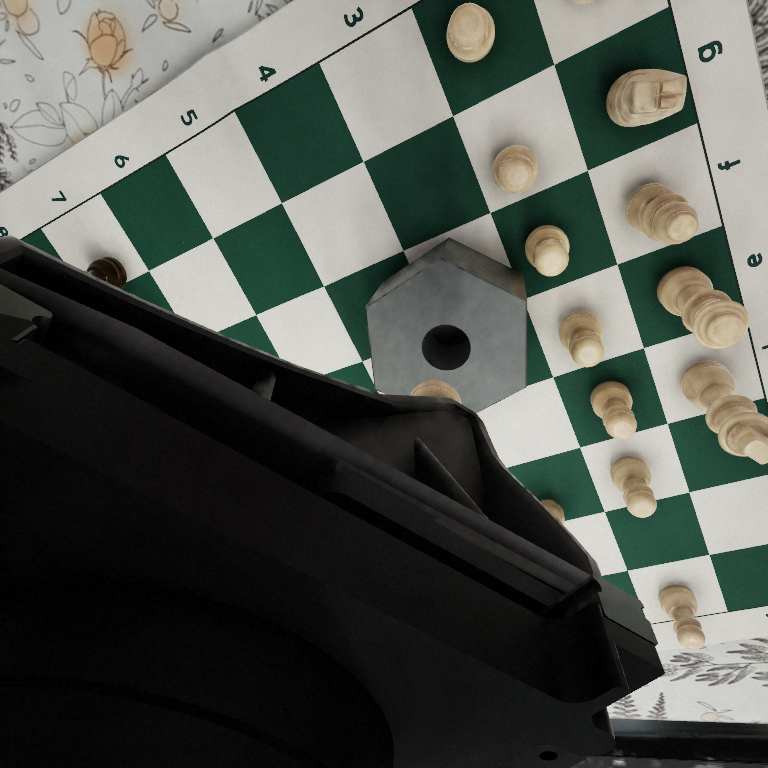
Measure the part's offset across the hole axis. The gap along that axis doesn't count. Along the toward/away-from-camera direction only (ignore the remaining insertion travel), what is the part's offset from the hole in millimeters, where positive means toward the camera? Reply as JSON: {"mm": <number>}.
{"mm": -7.6}
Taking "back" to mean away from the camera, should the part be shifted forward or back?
forward
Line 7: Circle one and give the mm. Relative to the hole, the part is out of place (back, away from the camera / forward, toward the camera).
Back, away from the camera, 7.6 mm
